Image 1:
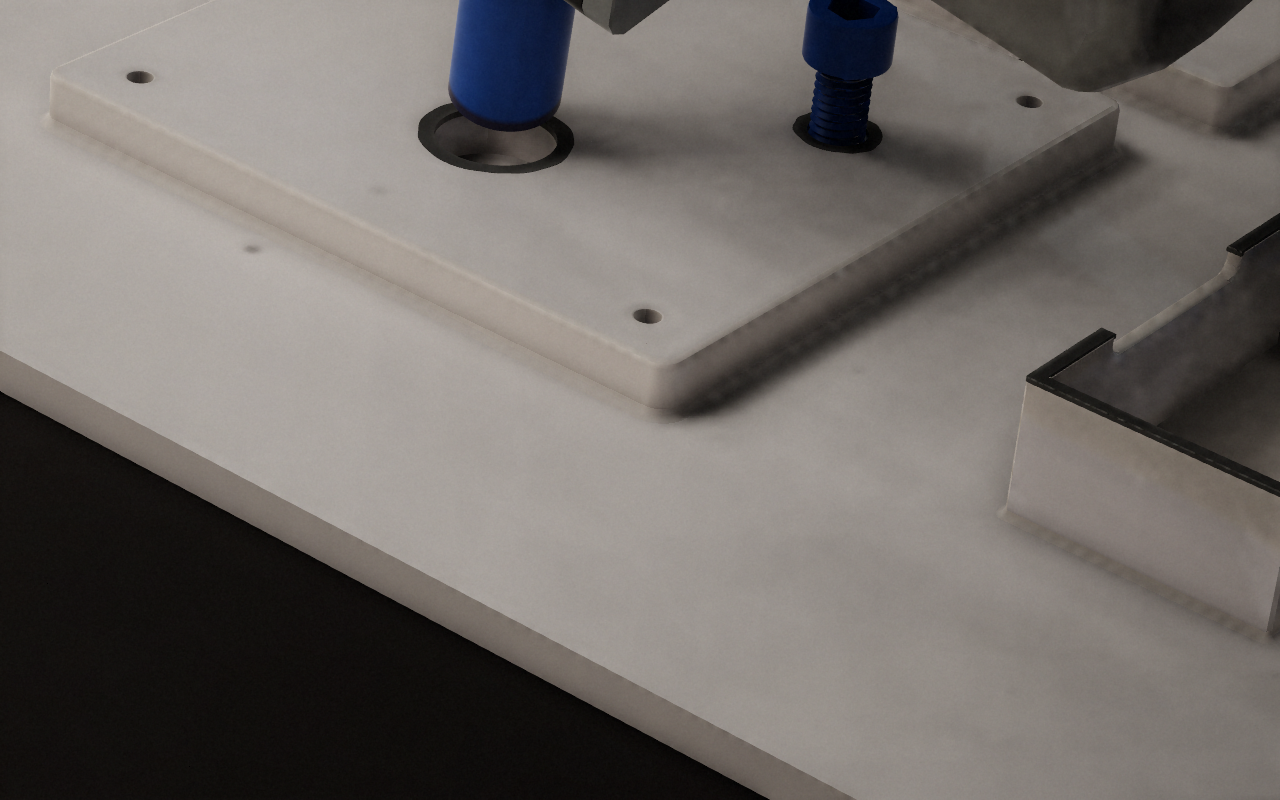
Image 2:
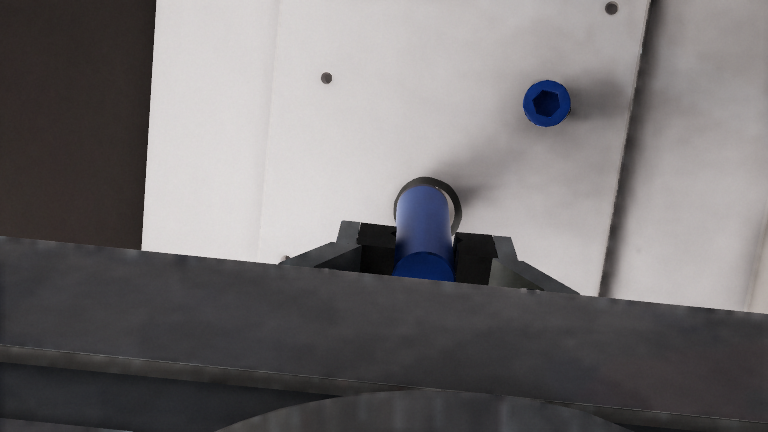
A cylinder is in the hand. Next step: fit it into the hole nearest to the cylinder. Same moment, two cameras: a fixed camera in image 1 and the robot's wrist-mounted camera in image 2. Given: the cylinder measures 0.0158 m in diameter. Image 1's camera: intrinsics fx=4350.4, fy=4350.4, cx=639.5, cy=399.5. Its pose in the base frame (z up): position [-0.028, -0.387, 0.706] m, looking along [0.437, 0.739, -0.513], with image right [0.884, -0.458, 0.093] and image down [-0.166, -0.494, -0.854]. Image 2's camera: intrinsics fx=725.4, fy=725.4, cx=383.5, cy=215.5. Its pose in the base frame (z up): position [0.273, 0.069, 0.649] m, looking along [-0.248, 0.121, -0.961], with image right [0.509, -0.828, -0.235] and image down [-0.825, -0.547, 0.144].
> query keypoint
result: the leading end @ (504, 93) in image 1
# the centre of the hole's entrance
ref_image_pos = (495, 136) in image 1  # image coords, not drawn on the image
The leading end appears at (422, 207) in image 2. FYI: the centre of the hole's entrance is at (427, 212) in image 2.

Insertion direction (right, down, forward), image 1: [-0.09, 0.85, 0.51]
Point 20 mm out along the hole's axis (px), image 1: (507, 6)
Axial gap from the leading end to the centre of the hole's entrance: 5.6 mm
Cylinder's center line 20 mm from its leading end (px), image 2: (422, 233)
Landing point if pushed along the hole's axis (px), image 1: (501, 129)
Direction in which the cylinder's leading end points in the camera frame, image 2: [0.04, -0.38, 0.92]
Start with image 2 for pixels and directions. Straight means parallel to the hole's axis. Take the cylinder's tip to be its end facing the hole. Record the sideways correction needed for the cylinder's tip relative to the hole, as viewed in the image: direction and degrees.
Right, 11°
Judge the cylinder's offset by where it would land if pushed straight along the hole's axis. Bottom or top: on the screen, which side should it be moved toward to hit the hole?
bottom
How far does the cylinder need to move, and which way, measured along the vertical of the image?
2.2 mm toward the bottom
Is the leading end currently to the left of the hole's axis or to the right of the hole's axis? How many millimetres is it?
0.5 mm left
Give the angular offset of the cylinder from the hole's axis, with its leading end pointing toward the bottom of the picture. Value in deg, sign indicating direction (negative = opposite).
-14
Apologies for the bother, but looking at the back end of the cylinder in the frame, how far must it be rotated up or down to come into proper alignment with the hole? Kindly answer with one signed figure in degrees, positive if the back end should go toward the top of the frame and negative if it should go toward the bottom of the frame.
+14°
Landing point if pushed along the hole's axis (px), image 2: (425, 205)
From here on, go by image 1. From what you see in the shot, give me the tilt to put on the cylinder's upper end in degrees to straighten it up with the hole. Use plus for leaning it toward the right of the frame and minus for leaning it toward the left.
-2°
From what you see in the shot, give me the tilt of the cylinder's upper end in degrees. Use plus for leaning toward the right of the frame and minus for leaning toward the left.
2°
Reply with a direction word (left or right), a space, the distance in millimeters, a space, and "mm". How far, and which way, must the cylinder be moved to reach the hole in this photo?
left 0.7 mm
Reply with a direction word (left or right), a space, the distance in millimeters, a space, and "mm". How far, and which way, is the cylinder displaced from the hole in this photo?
right 0.7 mm
